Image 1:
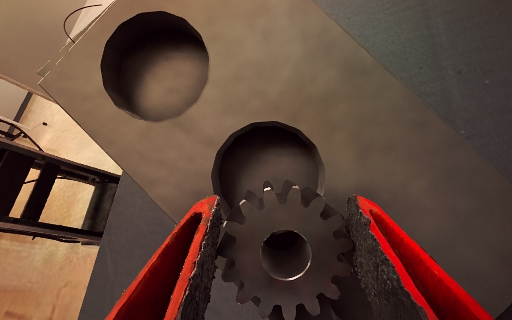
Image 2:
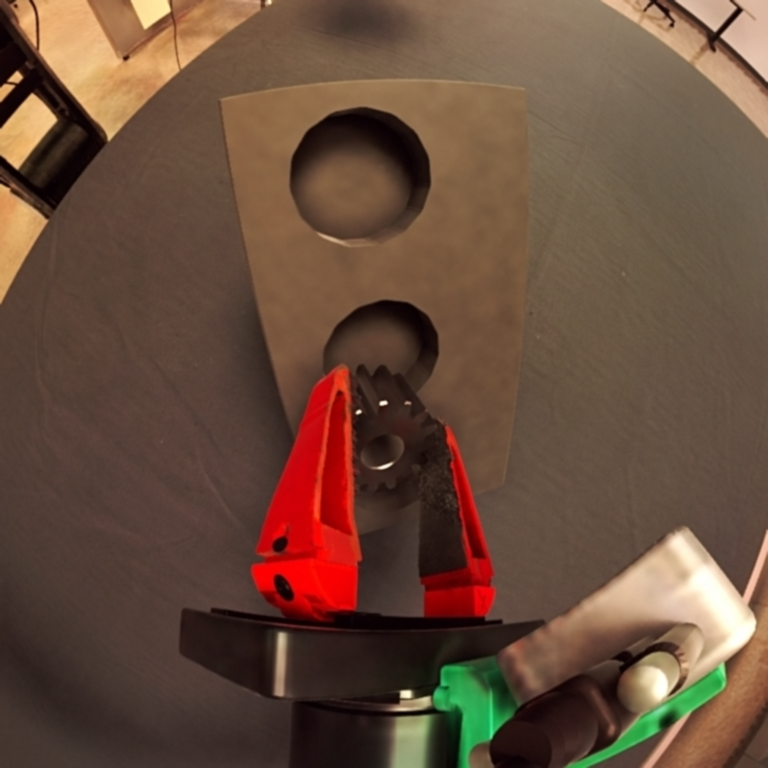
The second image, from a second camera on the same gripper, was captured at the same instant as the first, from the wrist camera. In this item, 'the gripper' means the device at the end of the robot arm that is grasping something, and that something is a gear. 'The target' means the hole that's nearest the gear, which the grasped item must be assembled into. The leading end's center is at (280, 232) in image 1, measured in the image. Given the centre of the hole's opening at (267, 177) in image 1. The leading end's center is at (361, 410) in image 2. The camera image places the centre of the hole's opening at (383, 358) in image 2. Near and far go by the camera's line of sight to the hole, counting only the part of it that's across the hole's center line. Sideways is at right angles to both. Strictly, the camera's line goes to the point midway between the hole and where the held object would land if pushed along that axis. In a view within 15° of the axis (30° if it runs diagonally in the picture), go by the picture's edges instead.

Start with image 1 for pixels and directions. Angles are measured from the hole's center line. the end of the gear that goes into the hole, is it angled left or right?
left
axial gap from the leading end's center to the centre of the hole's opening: 3.2 mm
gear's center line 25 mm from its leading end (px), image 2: (382, 451)
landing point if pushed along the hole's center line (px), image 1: (280, 230)
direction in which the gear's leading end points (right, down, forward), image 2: [-0.33, -0.52, 0.79]
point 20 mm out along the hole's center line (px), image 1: (266, 181)
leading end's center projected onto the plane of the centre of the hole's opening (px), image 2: (359, 405)
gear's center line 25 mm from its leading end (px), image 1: (285, 254)
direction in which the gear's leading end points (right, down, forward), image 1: [0.02, -0.01, 1.00]
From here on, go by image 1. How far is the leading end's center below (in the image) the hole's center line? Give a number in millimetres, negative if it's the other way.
21.3
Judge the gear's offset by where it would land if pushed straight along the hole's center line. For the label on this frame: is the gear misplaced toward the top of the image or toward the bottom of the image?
Bottom
